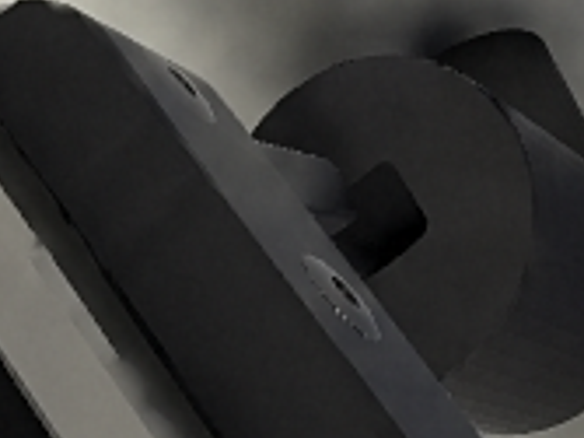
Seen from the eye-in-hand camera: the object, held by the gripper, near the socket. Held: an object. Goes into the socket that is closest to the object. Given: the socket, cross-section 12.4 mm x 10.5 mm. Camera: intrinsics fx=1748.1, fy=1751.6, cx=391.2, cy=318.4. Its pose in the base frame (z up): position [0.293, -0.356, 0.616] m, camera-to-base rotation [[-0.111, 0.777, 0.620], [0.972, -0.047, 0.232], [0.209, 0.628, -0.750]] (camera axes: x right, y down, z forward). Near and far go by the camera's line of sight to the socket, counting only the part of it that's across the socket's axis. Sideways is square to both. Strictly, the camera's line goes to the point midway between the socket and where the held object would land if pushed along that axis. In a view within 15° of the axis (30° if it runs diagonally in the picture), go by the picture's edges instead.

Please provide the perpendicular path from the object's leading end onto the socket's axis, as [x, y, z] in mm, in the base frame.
[-0.5, 1.3, 0.9]
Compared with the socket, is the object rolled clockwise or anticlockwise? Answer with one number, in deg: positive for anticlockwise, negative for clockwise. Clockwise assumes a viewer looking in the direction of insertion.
-6
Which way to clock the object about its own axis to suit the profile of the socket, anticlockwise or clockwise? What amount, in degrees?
6 degrees anticlockwise
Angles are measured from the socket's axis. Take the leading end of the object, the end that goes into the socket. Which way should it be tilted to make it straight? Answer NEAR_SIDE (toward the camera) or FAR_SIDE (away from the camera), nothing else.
NEAR_SIDE
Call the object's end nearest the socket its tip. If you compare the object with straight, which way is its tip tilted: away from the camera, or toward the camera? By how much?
Away from the camera, 15 degrees
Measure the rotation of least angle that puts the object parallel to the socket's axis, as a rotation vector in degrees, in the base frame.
[12, -9, 3]
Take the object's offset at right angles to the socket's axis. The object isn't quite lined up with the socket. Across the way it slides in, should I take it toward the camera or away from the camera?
toward
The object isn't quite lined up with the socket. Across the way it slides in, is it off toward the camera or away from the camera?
away
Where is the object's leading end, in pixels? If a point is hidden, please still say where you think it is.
[313, 207]
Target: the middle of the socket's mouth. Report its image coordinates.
[368, 225]
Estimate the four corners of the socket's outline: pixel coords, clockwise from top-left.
[304, 221], [388, 156], [434, 229], [348, 295]
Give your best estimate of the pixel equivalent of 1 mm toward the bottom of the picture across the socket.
8.9
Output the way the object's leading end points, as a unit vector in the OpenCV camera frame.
[0.22, -0.03, 0.98]
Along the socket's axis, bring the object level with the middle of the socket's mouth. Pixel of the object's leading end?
[354, 225]
